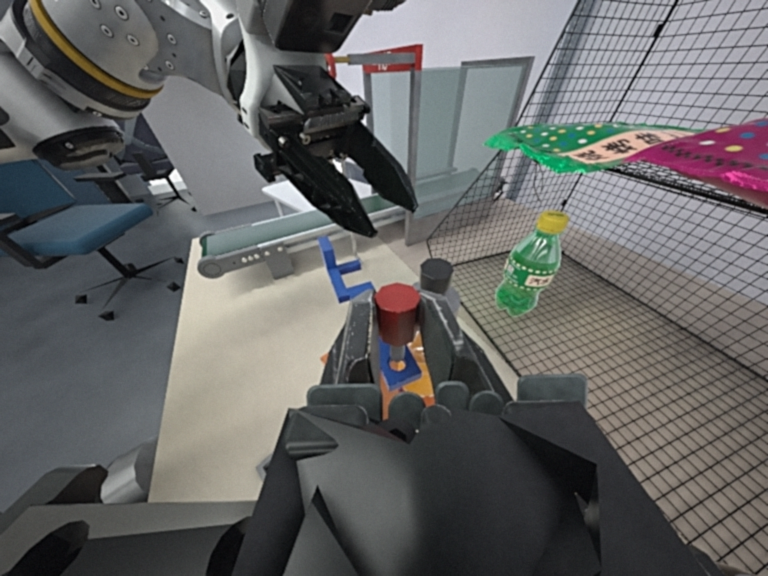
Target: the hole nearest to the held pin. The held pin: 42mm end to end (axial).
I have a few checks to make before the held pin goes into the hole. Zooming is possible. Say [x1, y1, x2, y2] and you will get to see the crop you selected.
[360, 280, 460, 380]
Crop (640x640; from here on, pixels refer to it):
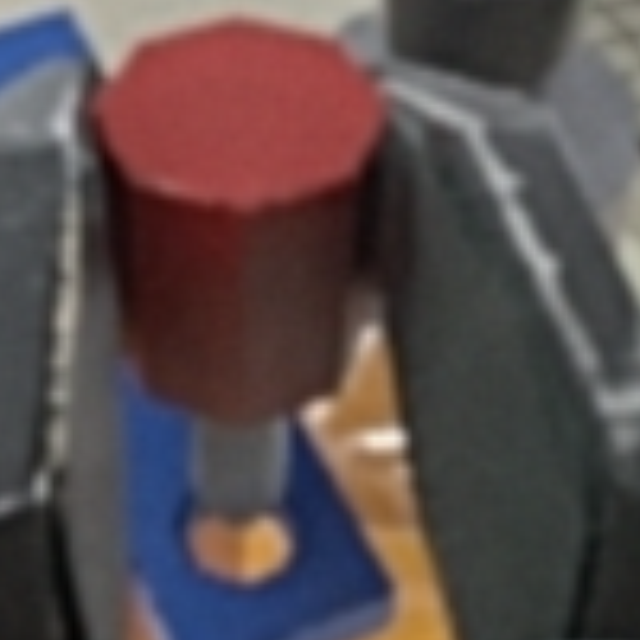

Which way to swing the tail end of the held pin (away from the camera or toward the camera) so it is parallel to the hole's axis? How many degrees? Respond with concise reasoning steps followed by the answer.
Lower end at [238, 508]
30 mm back along its center line: [239, 240]
If it were straight, that would be at [240, 267]
The difference has a component of 28.3 px away from the camera
At about 11.98 px/mm, that's 28.3 / 11.98 = 2.4 mm
Its tail end leans asin(2.4 / 30) = 5° that way, so its lower end points toward the camera
=> toward, 5°

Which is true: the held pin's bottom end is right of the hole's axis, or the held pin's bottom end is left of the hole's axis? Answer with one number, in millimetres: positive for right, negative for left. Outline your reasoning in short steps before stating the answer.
Lower end at [238, 508], hole at [240, 523]
Gap along the axis ≈ 2.5 mm
Pushed straight in, it lands at [237, 525]
Its miss has a component of 2.5 px left
Scale that way ≈ 12.57 px/mm
Offset = 2.5 / 12.57 = 0.2 mm
=> -0.2

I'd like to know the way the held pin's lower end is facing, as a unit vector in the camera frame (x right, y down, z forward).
[0.03, 0.78, 0.62]

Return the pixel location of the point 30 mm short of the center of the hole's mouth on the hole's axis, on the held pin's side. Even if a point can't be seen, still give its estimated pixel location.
[242, 290]

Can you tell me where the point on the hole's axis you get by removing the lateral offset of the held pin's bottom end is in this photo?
[240, 507]
